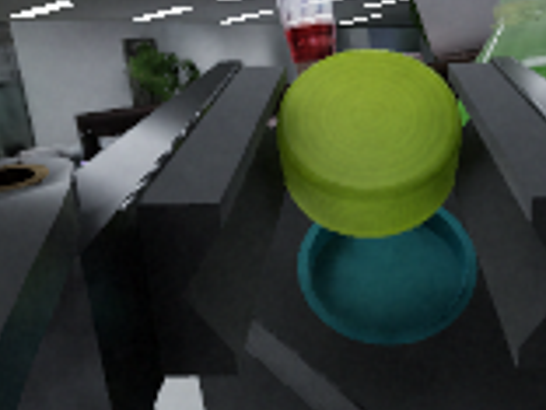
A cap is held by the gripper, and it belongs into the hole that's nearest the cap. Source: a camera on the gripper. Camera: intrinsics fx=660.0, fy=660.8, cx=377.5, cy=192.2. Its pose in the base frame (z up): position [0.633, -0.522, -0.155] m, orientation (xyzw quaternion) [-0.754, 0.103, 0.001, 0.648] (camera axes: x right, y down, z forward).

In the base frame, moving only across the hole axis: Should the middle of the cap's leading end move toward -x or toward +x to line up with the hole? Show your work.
Move to the right ≈ 3.7 mm, along [0.98, -0.16, -0.15]
Move away from the viewer ≈ -1.6 mm, along [0.22, 0.71, 0.67]
x: 3.7 × 0.98 + -1.6 × 0.22 = 3.3 mm
=> +x

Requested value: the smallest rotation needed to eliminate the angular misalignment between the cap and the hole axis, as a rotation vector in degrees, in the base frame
[-8, 1, 1]

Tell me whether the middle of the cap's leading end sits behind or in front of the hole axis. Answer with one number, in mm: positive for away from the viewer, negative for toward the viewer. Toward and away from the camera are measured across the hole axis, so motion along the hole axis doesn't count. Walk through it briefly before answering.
Leading end at (369, 159), hole at (387, 261)
Gap along the axis ≈ 31.1 mm
Pushed straight in, it lands at (369, 254)
Its miss has a component of 6.3 px away from the viewer
Scale that way ≈ 4.02 px/mm
Offset = 6.3 / 4.02 = 1.6 mm
=> 1.6

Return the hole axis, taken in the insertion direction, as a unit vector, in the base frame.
[0.00, 0.69, -0.72]
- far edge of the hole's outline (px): (388, 197)
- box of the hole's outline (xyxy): [307, 198, 467, 334]
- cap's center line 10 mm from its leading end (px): (369, 126)
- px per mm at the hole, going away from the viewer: 4.0
